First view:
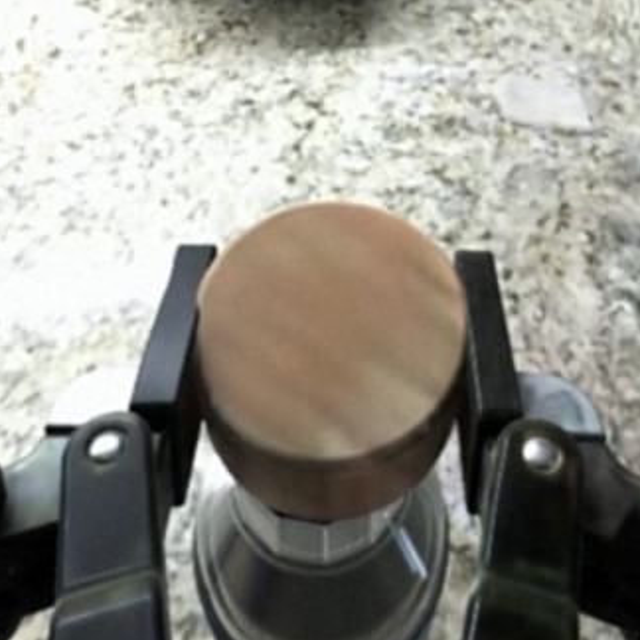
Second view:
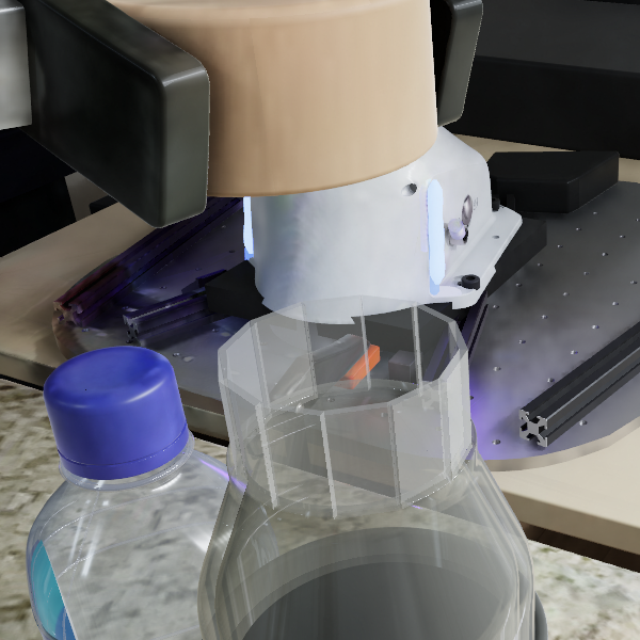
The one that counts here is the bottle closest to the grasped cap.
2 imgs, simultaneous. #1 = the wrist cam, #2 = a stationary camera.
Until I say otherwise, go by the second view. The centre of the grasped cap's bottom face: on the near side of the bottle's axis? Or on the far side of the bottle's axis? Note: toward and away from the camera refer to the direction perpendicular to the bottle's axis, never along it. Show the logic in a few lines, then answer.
The second view: leading end at (279, 143), bottle at (343, 348)
The first view: leading end at (331, 378), bottle at (319, 425)
Let g be the gap along the axis, d the offset away from the second view's camera, and s the offset to the right in the second view
s ≈ -5.6 mm
In the second view it looks 31.0 mm out along the axis: 0.88 g + 0.47 d + 0.01 s = 31.0
In the first view it looks 7.6 mm out along the axis: 0.38 g - 0.67 d + 0.64 s = 7.6
Solving: g = 33.9 mm, d = 2.6 mm
Answer: far side
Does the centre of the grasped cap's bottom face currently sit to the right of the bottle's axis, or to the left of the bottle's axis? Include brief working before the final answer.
Leading end at (279, 143), bottle at (343, 348)
Gap along the axis ≈ 33.9 mm
Pushed straight on, it lands at (307, 345)
Its miss has a component of 34.6 px left
Scale that way ≈ 6.21 px/mm
Offset = 34.6 / 6.21 = 5.6 mm
Answer: left
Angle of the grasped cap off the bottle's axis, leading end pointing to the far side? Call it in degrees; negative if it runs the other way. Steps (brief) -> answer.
If it were straight, the grasped cap would be seen about 73° from end-on
It's seen about 73° from end-on
Its upper end leans 73 - 73 = 0°
Answer: 0
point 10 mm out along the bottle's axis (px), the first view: (318, 405)
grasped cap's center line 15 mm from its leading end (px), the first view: (331, 338)
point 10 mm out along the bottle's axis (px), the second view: (336, 293)
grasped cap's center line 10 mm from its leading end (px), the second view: (269, 74)
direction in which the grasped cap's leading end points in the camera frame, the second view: [0.01, 0.85, 0.52]
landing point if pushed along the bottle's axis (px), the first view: (330, 453)
